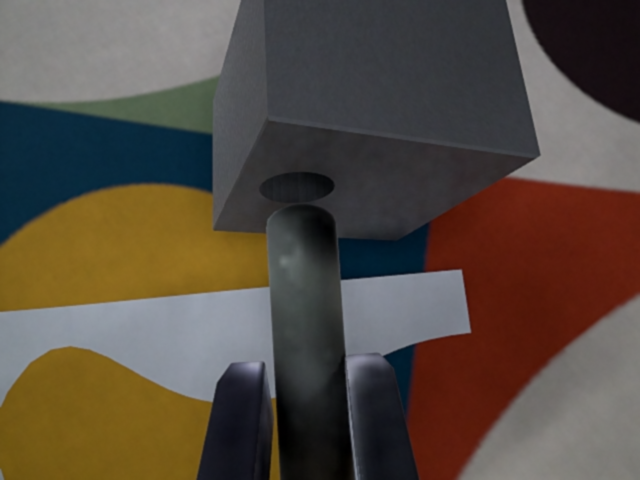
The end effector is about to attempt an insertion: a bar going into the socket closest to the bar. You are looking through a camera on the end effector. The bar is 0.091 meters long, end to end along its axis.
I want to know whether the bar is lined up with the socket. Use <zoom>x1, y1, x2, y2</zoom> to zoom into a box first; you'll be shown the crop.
<zoom>90, 60, 480, 450</zoom>
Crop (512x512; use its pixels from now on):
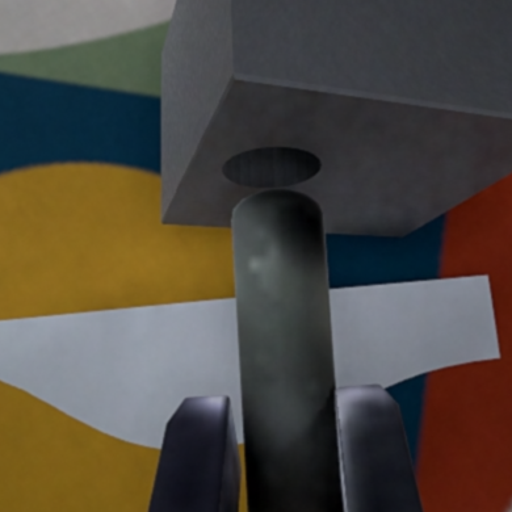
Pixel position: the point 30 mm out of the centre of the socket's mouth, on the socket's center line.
[281, 349]
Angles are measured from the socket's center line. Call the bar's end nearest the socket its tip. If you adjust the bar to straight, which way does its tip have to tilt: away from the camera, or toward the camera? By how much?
Away from the camera, 11 degrees
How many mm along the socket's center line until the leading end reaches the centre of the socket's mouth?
3.1 mm
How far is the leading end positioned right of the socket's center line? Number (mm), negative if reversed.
0.4
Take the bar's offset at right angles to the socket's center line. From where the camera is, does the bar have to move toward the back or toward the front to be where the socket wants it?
front
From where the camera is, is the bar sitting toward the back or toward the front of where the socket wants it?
back
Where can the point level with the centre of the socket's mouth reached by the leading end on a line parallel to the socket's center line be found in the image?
[274, 173]
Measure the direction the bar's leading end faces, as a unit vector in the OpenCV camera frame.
[-0.07, -0.99, 0.11]
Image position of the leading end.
[275, 190]
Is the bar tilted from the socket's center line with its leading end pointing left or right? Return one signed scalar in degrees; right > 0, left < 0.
0
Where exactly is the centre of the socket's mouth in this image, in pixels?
[271, 169]
